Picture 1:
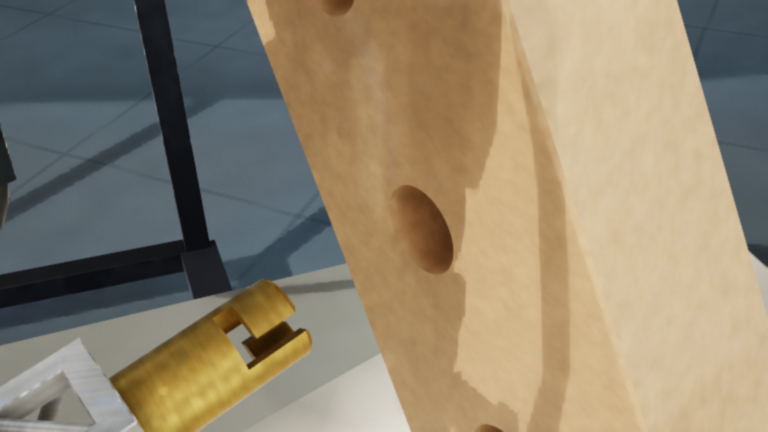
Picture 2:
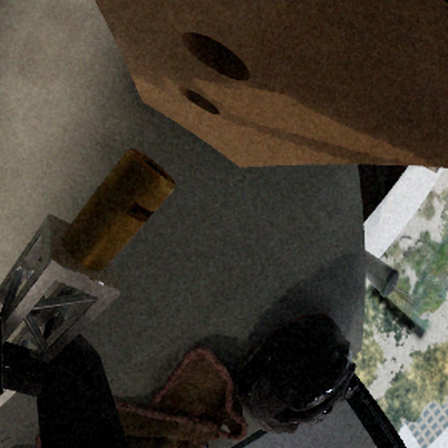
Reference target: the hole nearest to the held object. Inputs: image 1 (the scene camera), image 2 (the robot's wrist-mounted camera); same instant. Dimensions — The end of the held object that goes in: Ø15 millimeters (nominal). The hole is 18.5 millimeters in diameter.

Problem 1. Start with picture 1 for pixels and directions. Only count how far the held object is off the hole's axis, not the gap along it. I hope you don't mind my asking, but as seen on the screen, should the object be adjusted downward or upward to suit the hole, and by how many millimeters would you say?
Upward, 2 mm
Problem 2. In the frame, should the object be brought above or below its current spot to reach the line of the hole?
Above
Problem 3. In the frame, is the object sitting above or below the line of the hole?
Below
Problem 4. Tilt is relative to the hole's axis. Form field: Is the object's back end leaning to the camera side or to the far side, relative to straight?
The back end leans 8.4° to the far side.
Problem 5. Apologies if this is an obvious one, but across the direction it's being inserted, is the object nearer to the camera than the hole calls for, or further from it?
nearer
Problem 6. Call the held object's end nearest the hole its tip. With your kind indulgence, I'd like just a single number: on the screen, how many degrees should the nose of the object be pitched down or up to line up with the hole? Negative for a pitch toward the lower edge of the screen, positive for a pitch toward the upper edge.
-6.0°
